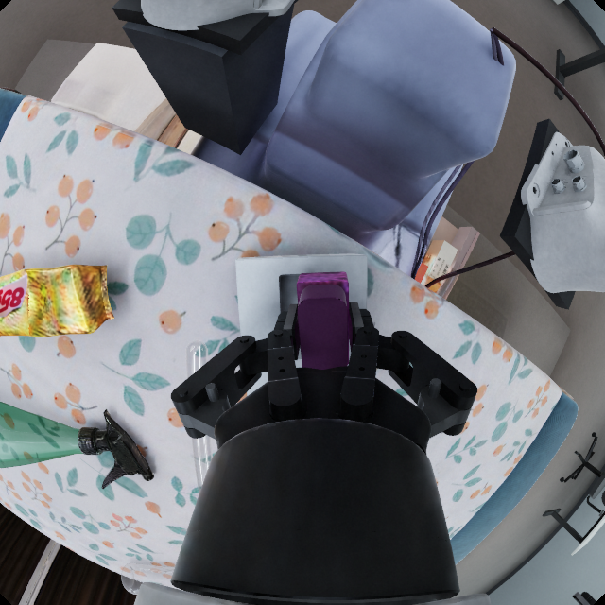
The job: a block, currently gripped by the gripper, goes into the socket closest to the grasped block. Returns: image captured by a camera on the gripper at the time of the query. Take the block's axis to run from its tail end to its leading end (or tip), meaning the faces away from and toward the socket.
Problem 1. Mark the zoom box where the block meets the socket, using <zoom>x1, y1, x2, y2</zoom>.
<zoom>210, 210, 420, 420</zoom>
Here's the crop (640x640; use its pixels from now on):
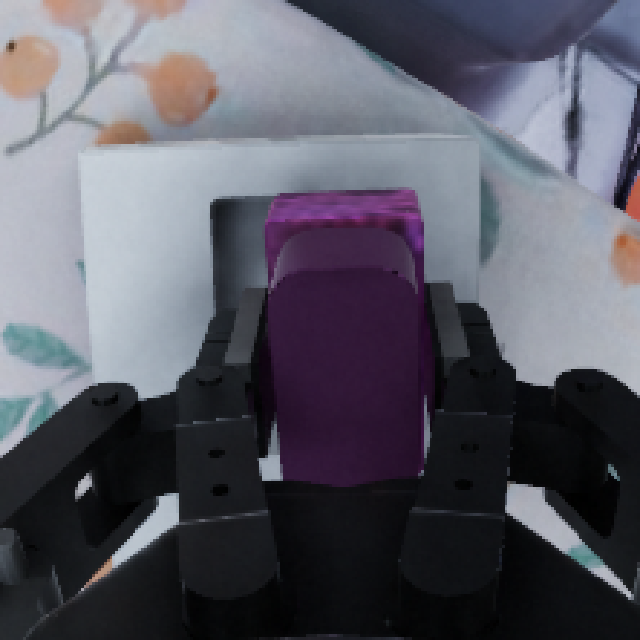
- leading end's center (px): [350, 320]
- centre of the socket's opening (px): [287, 329]
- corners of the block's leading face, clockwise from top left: [271, 193], [417, 187], [419, 432], [290, 435]
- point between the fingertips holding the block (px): [349, 335]
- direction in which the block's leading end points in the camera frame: [0.08, -0.39, 0.92]
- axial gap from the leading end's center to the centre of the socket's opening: 10 mm
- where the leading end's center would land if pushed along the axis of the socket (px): [341, 310]
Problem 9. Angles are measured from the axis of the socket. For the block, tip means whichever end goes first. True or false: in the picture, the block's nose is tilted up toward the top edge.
True
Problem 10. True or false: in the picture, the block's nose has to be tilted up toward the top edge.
False
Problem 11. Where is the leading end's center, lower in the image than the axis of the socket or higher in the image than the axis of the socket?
higher
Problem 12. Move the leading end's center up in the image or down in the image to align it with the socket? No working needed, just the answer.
down
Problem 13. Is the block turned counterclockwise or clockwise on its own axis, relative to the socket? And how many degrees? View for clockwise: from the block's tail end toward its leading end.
counterclockwise, 3 deg
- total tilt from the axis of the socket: 18 deg
